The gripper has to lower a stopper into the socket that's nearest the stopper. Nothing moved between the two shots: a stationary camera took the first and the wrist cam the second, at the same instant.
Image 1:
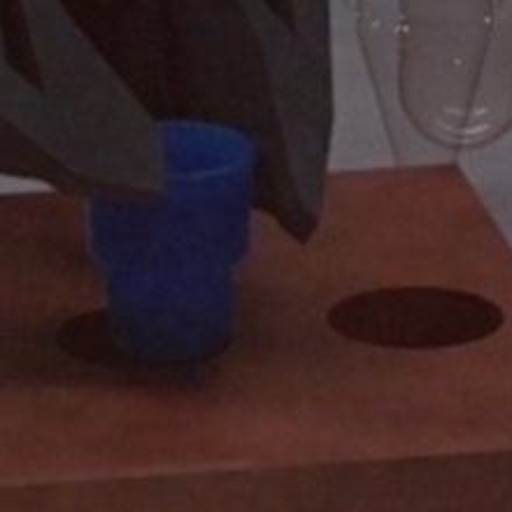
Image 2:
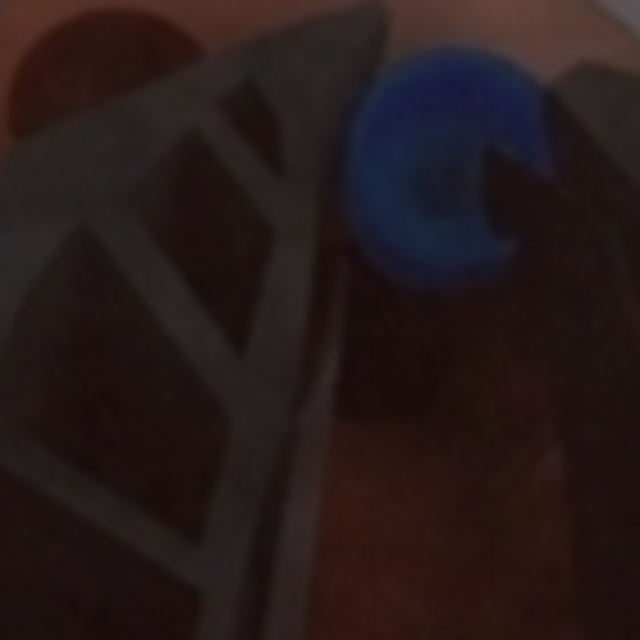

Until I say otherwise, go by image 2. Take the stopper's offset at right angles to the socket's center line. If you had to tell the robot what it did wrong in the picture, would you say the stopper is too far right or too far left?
I'd say it's too far right.
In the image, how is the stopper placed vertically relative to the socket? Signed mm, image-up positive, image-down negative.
+7.2 mm
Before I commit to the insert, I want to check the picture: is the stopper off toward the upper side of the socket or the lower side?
It's off toward the upper side in the picture.
